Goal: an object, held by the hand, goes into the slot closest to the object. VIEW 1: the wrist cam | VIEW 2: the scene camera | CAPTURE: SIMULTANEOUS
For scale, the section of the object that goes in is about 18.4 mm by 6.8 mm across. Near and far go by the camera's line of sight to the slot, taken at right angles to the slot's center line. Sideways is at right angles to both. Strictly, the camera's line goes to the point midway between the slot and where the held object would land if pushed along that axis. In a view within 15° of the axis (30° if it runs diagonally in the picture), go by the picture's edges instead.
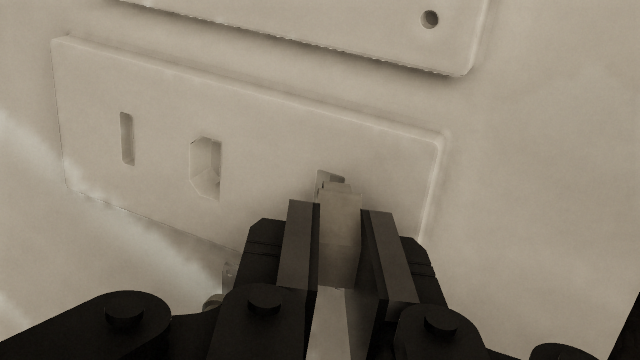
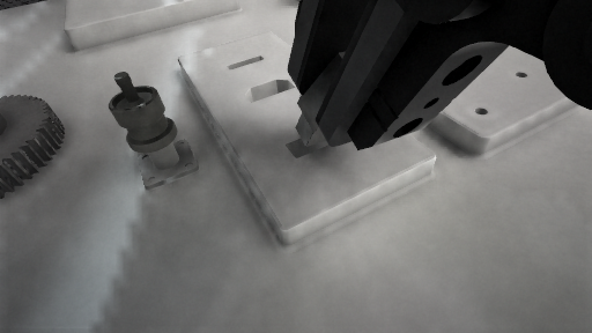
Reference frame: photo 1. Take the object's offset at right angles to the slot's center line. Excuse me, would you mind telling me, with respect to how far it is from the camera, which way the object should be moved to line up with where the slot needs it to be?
Farther from the camera
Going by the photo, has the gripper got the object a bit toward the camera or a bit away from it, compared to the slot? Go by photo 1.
A bit toward the camera, 2.9 mm.
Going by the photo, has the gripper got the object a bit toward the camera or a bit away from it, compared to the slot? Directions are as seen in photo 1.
A bit toward the camera, 2.9 mm.
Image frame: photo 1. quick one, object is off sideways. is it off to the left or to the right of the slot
to the right
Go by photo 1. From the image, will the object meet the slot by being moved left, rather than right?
Yes
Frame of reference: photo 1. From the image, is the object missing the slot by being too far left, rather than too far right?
No
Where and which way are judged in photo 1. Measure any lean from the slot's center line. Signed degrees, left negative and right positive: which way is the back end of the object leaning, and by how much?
+16.2°
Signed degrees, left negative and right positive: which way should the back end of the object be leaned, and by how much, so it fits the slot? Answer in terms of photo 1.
-16.2°
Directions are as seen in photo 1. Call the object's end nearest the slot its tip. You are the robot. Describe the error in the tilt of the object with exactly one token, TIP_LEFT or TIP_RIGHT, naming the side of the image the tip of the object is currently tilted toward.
TIP_LEFT
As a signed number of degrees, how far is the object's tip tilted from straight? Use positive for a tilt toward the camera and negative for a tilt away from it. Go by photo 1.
-20.3°
